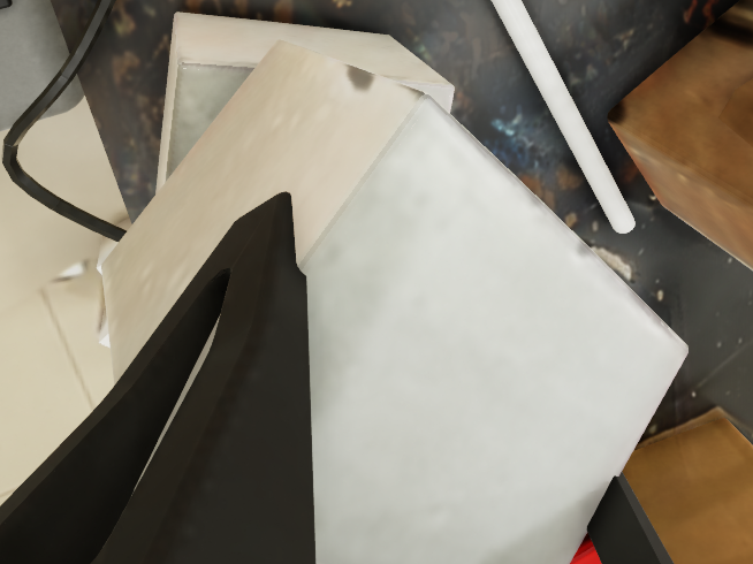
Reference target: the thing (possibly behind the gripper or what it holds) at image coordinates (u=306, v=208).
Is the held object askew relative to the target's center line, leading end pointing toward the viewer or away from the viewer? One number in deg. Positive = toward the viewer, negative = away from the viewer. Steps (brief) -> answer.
Leading end at (310, 228)
50 mm back along its center line: (390, 313)
If it were straight, that would be at (357, 353)
The difference has a component of 18.3 px toward the viewer
At about 4.04 px/mm, that's 18.3 / 4.04 = 4.5 mm
Its rear end leans asin(4.5 / 50) = 5° that way, so its leading end points away from the viewer
=> -5
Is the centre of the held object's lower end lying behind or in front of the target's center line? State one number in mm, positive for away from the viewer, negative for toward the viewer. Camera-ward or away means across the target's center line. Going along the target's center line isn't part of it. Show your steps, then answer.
Leading end at (310, 228), target at (306, 208)
Gap along the axis ≈ 16.2 mm
Pushed straight on, it lands at (300, 200)
Its miss has a component of 10.3 px toward the viewer
Scale that way ≈ 3.03 px/mm
Offset = 10.3 / 3.03 = 3.4 mm
=> -3.4
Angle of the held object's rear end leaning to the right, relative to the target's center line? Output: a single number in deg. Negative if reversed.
10
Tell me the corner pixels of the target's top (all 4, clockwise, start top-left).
(176, 63), (458, 84), (411, 327), (146, 339)
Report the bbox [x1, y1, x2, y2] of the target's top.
[146, 63, 458, 339]
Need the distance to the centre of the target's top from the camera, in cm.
21.1 cm
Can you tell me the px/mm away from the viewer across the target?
3.0
